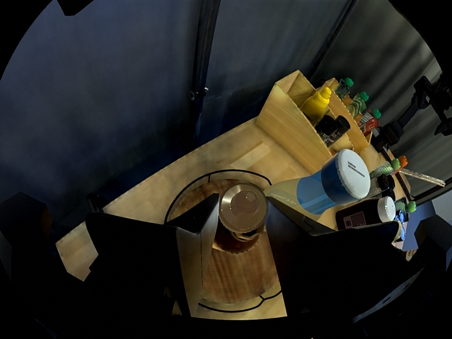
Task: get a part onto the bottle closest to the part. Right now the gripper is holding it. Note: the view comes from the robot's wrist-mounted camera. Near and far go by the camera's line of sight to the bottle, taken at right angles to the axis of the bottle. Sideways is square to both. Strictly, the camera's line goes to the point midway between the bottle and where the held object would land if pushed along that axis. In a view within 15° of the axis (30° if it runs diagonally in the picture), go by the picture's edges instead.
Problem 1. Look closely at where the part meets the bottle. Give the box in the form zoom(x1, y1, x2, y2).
zoom(160, 170, 270, 280)
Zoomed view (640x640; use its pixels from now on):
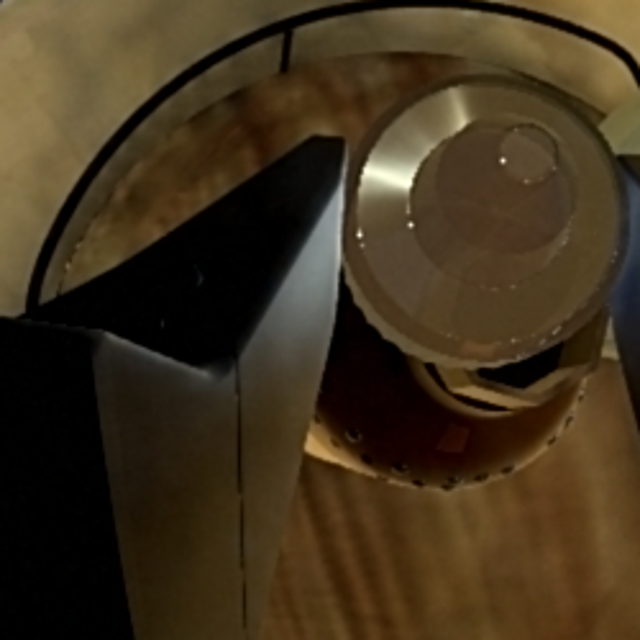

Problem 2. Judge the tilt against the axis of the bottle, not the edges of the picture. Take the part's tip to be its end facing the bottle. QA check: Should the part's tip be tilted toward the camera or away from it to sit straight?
The tip should be tilted 8.7° toward the camera.

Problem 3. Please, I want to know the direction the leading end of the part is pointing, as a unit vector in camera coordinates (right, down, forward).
[-0.03, 0.41, 0.91]

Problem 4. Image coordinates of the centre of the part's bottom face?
(470, 239)

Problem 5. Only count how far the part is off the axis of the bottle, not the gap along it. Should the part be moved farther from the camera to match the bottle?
Yes

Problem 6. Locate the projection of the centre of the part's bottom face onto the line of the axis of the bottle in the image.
(578, 294)

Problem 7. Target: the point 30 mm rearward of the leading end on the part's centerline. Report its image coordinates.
(510, 179)

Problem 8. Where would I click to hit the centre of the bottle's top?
(528, 313)

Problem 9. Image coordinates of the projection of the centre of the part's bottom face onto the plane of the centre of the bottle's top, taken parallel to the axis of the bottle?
(433, 265)
